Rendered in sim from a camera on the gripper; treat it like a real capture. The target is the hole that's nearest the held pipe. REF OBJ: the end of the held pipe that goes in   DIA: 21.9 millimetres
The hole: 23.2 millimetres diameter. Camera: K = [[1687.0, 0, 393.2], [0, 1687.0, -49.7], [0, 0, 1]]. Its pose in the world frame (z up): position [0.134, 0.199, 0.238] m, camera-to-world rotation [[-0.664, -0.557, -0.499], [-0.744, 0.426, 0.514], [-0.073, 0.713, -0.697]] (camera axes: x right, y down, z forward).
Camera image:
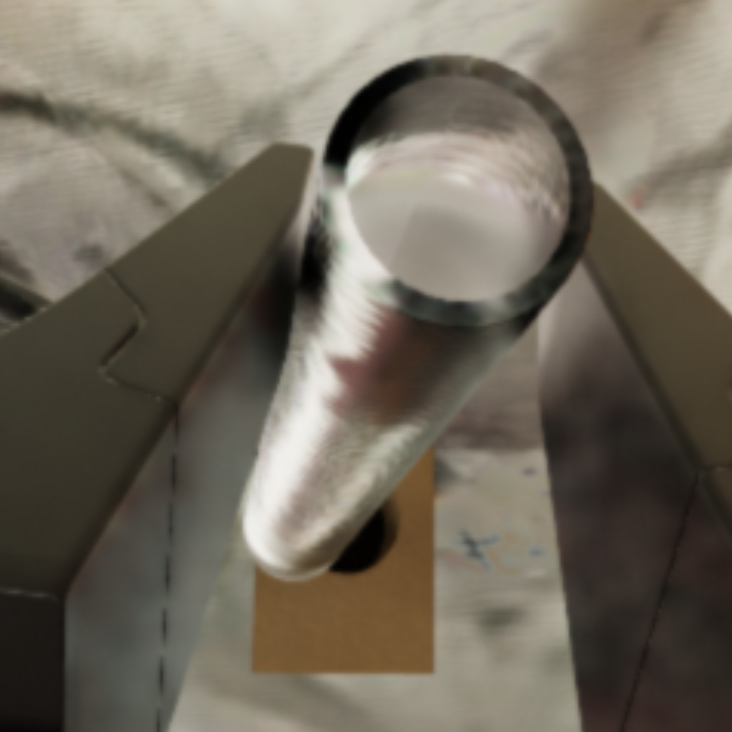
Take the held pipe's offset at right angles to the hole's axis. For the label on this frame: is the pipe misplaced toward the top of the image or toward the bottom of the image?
Bottom

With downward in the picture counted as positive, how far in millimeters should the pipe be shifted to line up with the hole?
-2.7 mm

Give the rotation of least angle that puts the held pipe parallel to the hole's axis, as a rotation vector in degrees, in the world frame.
[-2, -1, 1]

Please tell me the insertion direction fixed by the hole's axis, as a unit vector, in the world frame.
[-0.62, 0.70, -0.36]

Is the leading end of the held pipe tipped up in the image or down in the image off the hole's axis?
Down

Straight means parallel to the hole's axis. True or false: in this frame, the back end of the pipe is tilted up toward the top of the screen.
True

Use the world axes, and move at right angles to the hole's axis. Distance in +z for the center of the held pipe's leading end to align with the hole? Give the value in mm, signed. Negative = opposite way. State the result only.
-3.8

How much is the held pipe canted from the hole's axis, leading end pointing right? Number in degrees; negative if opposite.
-1

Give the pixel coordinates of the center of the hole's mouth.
(347, 517)

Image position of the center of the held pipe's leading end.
(295, 525)

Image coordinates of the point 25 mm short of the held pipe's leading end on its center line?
(301, 512)

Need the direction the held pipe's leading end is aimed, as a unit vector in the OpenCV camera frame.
[-0.10, 0.41, 0.90]

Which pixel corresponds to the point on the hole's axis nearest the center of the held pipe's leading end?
(351, 512)

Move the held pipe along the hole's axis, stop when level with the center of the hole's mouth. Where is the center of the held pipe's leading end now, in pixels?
(293, 530)

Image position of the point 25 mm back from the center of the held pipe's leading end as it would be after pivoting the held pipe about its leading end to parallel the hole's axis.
(298, 517)
